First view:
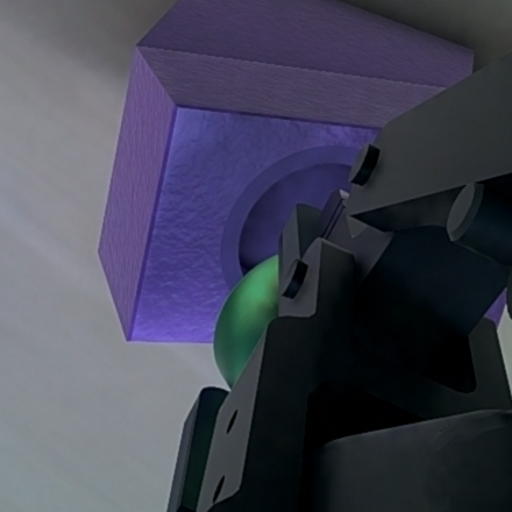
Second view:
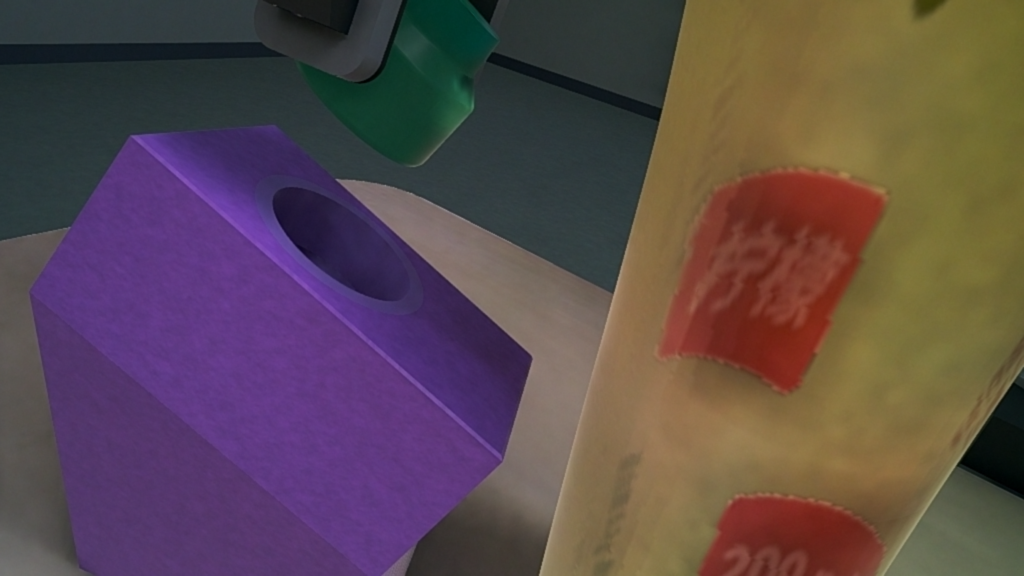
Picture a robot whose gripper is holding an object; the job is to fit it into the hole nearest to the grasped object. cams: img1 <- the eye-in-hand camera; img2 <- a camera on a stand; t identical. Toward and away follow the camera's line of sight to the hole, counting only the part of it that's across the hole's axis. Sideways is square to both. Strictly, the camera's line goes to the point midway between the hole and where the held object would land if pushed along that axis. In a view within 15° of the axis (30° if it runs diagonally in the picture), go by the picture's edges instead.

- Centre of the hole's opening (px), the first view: (318, 240)
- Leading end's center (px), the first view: (293, 322)
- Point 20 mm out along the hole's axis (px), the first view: (355, 288)
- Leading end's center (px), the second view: (360, 108)
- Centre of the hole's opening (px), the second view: (345, 242)
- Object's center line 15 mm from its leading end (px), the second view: (412, 51)
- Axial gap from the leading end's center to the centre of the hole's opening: 25 mm
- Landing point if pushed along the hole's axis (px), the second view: (287, 203)
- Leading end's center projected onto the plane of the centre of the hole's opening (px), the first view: (252, 256)
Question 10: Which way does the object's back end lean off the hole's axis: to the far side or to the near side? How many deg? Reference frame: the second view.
1° to the near side
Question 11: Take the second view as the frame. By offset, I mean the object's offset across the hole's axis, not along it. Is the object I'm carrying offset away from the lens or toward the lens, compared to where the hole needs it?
It's offset toward the lens.
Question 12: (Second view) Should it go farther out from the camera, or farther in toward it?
Farther out from the camera, 2 mm.
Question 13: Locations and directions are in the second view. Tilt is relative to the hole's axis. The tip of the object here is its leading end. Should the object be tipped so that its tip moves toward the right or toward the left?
Its tip should move toward the right.
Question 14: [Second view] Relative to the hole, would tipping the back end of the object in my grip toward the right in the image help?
No
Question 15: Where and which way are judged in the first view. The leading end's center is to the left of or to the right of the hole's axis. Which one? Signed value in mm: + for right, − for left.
-13
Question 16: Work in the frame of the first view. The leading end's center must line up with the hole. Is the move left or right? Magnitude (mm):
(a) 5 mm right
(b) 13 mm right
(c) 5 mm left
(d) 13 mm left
b
